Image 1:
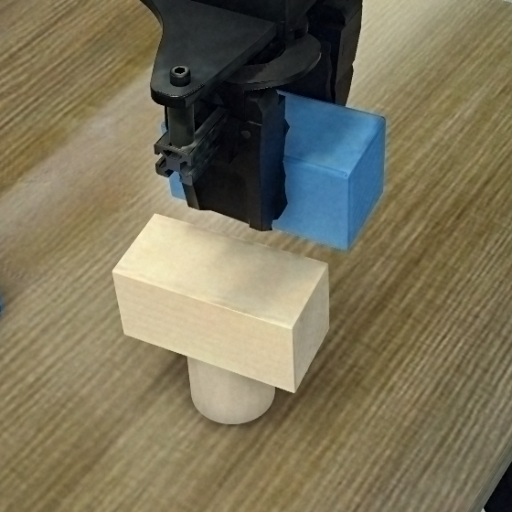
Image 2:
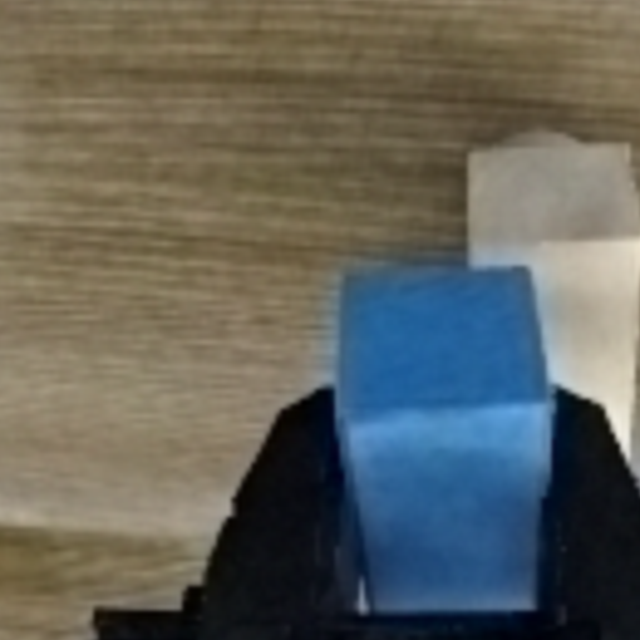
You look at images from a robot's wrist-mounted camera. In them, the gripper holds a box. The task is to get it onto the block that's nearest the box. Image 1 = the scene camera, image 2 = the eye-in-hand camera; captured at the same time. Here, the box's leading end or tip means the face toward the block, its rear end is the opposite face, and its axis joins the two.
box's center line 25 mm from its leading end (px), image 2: (442, 520)
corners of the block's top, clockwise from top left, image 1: (154, 211), (331, 263), (291, 329), (107, 270)
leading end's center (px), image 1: (275, 195)
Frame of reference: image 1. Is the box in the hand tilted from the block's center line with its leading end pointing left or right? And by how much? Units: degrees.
right, 0.8 degrees
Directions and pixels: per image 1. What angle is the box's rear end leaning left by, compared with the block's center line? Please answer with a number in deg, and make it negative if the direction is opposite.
0.8
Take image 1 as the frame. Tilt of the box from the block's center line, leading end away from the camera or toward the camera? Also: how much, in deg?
away, 0.9 degrees
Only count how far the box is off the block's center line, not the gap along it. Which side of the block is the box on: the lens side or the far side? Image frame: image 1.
the far side
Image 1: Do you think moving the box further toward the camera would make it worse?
No
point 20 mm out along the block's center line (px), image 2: (563, 454)
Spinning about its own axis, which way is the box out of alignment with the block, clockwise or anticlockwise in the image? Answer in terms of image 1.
It's out clockwise.
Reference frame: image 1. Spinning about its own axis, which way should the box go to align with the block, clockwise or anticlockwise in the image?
It should go anticlockwise.
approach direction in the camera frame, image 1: [0.10, 0.72, 0.68]
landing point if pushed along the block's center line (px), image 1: (276, 234)
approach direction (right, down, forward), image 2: [-0.03, -0.71, 0.71]
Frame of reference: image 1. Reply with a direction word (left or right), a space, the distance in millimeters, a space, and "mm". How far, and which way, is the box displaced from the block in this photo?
right 19 mm
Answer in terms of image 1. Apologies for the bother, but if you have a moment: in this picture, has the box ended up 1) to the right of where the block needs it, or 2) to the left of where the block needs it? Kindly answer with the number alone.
1
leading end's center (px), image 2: (441, 402)
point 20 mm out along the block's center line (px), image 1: (214, 218)
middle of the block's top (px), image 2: (557, 372)
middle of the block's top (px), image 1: (218, 266)
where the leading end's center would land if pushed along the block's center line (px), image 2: (443, 336)
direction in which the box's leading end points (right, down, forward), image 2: [-0.05, -0.71, 0.70]
